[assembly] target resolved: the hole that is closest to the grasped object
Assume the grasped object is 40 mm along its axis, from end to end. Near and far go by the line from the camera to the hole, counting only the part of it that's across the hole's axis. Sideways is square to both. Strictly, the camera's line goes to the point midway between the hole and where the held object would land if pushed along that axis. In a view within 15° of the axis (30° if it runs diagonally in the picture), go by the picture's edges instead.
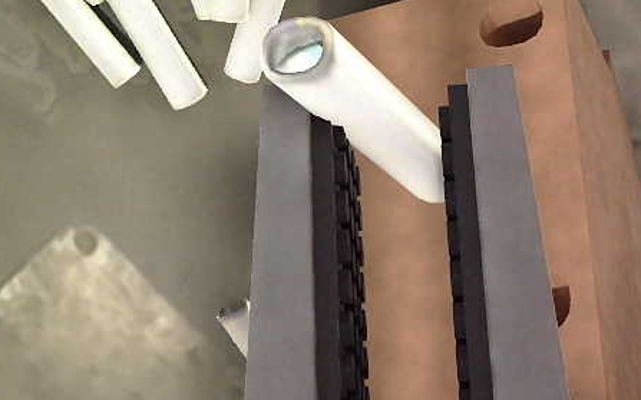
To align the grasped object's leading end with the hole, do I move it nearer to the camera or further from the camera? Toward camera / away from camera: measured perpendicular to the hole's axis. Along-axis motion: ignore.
further
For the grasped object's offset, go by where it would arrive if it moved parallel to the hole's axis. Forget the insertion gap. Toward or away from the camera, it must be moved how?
Away from the camera
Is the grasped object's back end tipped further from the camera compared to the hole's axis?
no
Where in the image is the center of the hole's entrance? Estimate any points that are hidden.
[532, 303]
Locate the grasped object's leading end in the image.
[443, 177]
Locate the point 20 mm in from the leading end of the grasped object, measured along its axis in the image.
[379, 121]
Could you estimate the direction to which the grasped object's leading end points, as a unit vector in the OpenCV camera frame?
[0.37, 0.37, 0.85]
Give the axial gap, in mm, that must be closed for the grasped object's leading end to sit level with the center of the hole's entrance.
40 mm
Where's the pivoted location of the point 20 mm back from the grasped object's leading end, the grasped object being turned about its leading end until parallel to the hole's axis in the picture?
[377, 78]
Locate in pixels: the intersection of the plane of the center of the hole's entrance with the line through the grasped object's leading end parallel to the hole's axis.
[543, 326]
